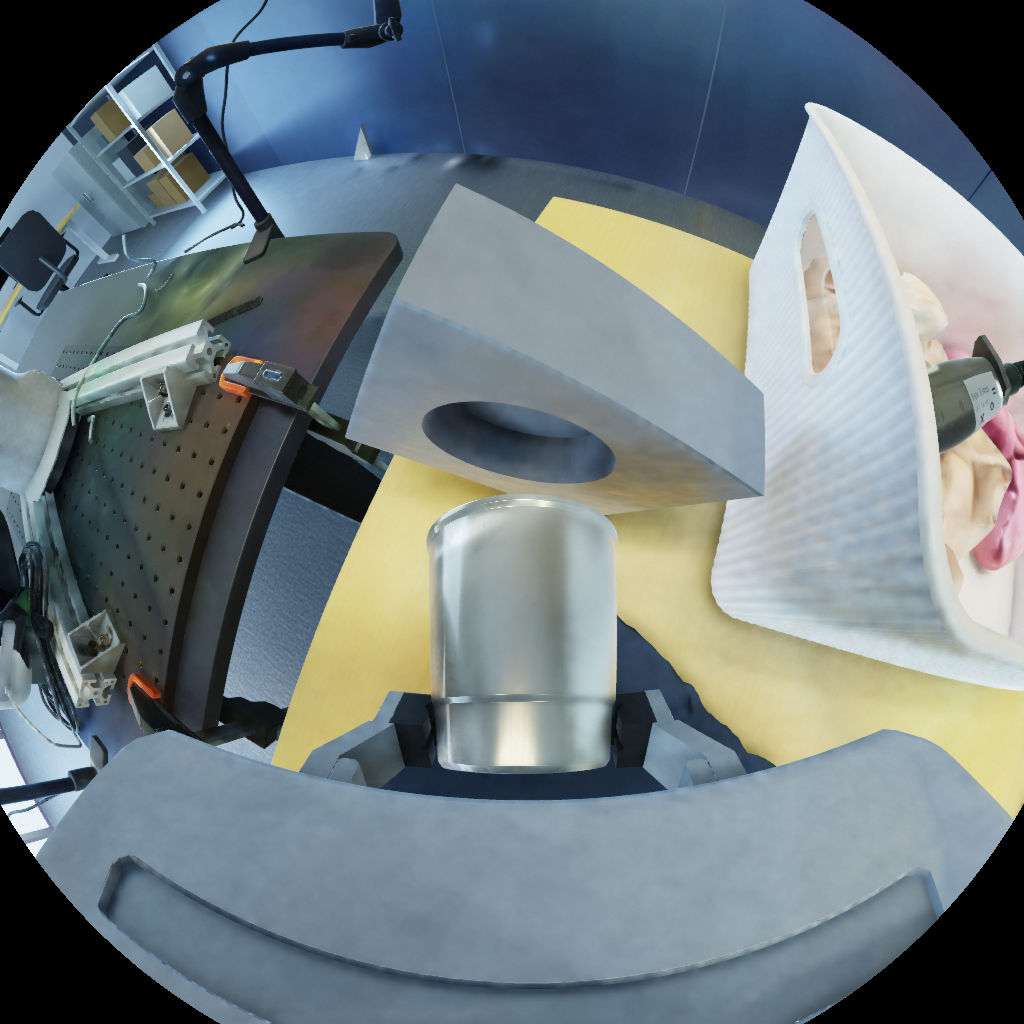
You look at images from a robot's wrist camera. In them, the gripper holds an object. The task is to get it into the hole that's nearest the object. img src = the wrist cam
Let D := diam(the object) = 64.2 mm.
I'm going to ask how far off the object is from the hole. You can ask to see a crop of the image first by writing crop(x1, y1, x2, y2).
crop(260, 340, 810, 890)
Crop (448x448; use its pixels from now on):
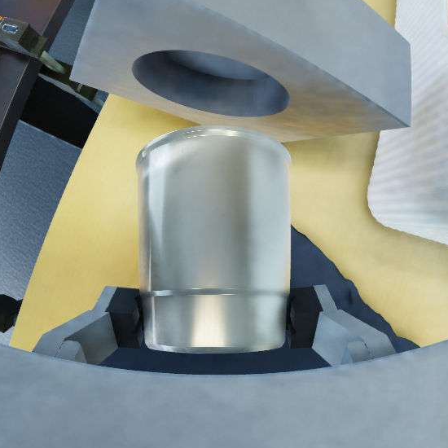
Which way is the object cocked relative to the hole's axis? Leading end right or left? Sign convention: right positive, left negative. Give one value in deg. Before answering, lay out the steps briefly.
Leading end at [213, 169]
50 mm back along its center line: [214, 291]
If it were straight, that would be at [187, 286]
The difference has a component of 24.2 px right
At about 2.6 px/mm, that's 24.2 / 2.6 = 9.3 mm
Its rear end leans asin(9.3 / 50) = 11° that way, so its leading end points left
Answer: -11
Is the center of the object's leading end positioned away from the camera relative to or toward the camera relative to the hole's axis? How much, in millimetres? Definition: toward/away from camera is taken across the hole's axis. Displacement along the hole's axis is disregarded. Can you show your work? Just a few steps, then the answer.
Leading end at [213, 169], hole at [209, 89]
Gap along the axis ≈ 32.1 mm
Pushed straight in, it lands at [228, 97]
Its miss has a component of 3.5 px away from the camera
Scale that way ≈ 0.79 px/mm
Offset = 3.5 / 0.79 = 4.4 mm
Answer: 4.4 mm away
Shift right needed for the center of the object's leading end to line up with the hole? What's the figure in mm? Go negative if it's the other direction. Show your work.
Leading end at [213, 169], hole at [209, 89]
Gap along the axis ≈ 32.1 mm
Pushed straight in, it lands at [228, 97]
Its miss has a component of 20.4 px right
Scale that way ≈ 2.33 px/mm
Offset = 20.4 / 2.33 = 8.8 mm
Answer: -8.8
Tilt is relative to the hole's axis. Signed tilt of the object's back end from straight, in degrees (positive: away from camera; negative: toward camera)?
-22°
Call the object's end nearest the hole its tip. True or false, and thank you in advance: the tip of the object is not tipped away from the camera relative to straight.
False
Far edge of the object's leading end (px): [209, 199]
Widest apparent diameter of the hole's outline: 161 px
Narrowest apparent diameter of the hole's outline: 57 px
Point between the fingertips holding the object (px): [215, 301]
